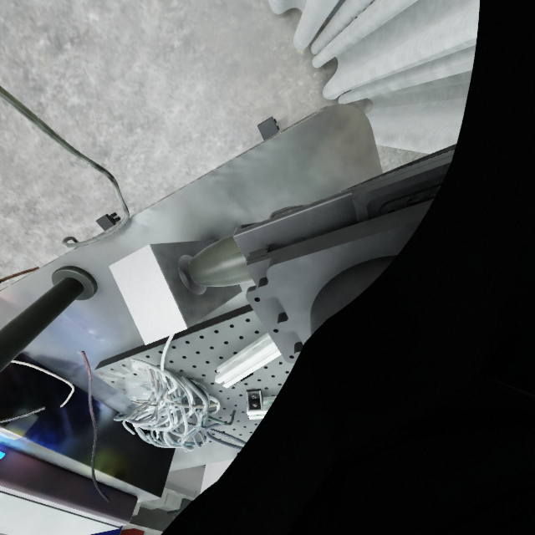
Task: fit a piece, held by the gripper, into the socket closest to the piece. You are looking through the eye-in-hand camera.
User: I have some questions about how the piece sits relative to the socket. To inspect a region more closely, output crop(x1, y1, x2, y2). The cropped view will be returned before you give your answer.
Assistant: crop(170, 230, 290, 350)
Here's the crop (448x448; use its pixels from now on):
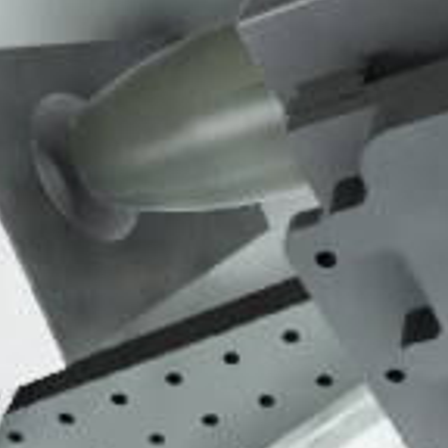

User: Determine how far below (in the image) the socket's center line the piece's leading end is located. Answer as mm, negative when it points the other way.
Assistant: -0.4

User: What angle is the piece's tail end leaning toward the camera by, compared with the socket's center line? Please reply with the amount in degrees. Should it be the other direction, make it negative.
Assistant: 3

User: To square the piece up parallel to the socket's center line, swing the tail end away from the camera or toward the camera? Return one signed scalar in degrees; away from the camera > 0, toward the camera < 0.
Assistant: 3

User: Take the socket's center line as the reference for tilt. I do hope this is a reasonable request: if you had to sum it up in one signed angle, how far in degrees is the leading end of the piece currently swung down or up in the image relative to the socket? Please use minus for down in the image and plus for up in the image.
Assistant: +6°

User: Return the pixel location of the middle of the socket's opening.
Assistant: [88, 166]

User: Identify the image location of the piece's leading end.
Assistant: [103, 156]

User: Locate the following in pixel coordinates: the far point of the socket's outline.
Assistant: [126, 148]

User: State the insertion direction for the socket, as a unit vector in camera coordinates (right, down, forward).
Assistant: [-0.88, 0.38, 0.29]

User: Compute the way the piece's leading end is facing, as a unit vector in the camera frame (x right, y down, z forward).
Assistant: [-0.91, 0.26, 0.33]

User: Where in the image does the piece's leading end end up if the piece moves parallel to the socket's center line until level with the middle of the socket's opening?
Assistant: [87, 164]

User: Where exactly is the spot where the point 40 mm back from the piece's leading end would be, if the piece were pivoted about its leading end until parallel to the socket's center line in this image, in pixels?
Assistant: [252, 87]

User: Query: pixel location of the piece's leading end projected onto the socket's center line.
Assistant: [105, 158]

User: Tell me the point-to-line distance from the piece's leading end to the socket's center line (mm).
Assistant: 0.5 mm
